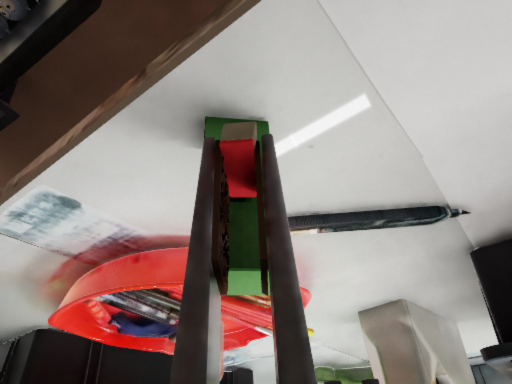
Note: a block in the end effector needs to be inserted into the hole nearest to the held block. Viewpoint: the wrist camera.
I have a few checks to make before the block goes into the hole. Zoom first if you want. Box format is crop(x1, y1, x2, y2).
crop(140, 90, 290, 240)
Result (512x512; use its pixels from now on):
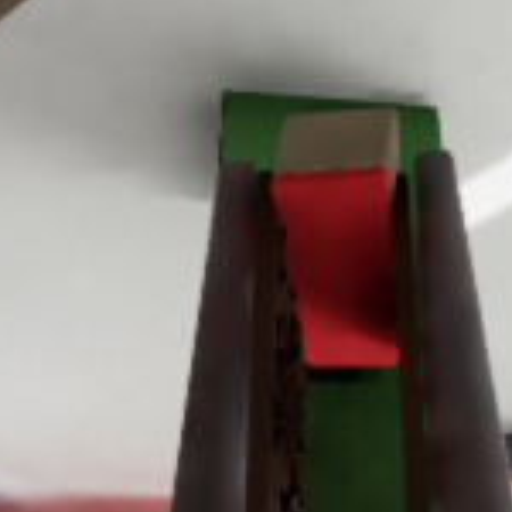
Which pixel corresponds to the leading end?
(355, 337)
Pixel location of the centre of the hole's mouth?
(318, 338)
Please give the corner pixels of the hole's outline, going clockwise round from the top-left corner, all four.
(258, 294), (376, 301), (380, 384), (256, 379)
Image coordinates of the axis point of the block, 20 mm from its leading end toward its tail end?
(341, 230)
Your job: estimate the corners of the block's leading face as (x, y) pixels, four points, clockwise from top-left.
(316, 304), (405, 308), (397, 371), (305, 366)
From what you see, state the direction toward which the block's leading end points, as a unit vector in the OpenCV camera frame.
[0.05, 0.57, 0.82]
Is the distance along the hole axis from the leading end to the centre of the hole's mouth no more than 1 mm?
no
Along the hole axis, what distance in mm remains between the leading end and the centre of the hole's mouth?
11 mm
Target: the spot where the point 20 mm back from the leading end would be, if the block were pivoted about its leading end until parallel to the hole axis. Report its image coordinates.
(379, 226)
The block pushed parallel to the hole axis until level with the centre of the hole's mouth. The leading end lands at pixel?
(345, 388)
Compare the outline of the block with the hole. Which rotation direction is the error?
Clockwise
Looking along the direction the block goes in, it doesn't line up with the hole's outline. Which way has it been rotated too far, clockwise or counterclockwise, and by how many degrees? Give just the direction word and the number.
clockwise 8.6
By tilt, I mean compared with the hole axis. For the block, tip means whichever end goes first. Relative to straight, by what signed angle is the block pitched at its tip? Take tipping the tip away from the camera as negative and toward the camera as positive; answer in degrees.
-3.5°
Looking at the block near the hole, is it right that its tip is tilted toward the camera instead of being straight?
No
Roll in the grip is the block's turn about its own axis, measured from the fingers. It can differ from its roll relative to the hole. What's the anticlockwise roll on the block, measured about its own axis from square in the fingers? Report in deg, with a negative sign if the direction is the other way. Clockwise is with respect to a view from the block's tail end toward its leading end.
-8.1
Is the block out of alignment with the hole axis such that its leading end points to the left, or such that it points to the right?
right
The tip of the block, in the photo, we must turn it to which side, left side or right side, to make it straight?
left
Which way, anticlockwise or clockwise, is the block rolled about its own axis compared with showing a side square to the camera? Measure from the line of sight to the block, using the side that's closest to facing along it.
clockwise
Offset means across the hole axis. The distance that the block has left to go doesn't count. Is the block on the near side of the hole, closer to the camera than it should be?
Yes
